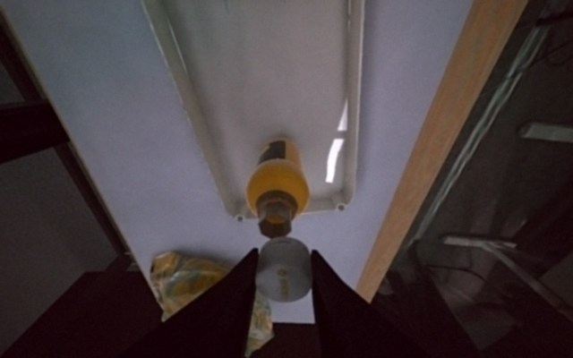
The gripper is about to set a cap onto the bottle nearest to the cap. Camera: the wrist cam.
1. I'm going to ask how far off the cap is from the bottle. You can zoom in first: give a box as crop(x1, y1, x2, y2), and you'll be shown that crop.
crop(230, 210, 360, 340)
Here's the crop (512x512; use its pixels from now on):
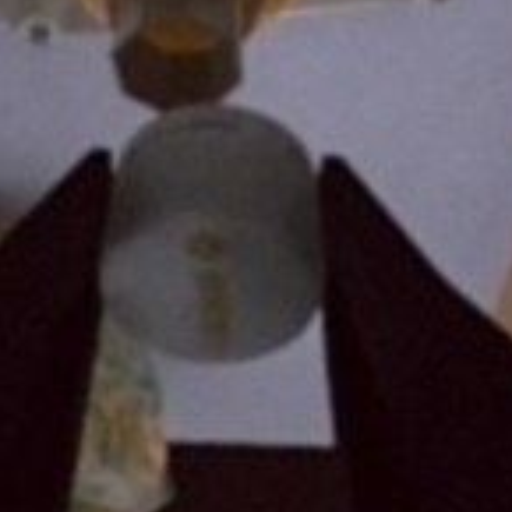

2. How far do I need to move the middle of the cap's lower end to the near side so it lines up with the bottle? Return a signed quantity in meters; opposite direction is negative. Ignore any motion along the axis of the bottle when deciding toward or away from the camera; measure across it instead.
-0.0039

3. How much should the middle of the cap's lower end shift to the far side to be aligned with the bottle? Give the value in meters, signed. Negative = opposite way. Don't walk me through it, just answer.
+0.0039

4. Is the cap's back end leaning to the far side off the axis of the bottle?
no
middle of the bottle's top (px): (177, 69)
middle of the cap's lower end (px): (215, 181)
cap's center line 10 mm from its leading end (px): (213, 236)
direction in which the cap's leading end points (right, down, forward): [0.02, -0.42, 0.91]
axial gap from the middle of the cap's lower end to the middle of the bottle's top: 0.0273 m
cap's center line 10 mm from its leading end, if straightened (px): (214, 241)
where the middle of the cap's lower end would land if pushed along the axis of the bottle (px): (217, 55)
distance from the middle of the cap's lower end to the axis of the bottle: 0.0083 m
